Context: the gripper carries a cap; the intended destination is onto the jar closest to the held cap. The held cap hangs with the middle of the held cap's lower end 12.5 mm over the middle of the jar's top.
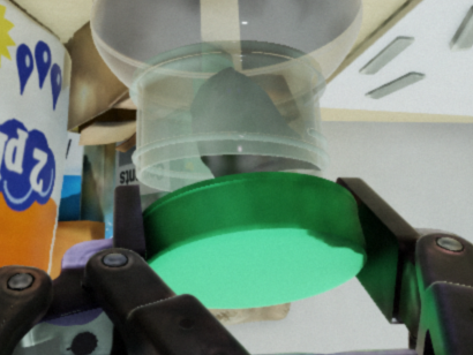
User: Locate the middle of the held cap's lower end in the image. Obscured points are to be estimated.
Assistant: (244, 225)
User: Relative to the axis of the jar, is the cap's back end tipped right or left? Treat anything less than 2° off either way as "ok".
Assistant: right
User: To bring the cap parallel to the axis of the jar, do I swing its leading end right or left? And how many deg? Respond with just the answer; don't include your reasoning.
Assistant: right, 6°
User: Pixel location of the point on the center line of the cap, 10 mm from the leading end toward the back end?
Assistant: (250, 261)
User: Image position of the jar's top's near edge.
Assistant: (226, 153)
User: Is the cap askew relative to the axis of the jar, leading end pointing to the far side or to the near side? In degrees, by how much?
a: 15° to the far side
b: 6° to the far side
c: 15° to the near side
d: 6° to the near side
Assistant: a
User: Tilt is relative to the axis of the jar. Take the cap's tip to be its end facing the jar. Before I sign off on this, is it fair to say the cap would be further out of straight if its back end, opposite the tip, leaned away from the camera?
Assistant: No
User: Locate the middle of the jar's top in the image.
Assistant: (229, 177)
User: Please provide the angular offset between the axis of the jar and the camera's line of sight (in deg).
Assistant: 77°
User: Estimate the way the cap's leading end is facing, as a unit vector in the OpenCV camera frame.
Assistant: [-0.04, -0.78, 0.62]
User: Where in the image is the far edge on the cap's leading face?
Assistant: (247, 263)
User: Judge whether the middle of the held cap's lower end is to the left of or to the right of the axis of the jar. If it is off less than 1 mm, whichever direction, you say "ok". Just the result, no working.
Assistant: right
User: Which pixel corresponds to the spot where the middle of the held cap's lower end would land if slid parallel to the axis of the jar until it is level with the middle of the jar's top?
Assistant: (241, 180)
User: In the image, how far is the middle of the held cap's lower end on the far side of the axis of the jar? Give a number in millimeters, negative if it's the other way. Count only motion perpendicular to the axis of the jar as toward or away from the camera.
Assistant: +2.9
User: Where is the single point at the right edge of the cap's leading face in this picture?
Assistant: (356, 213)
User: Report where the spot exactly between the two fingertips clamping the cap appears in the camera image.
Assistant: (234, 203)
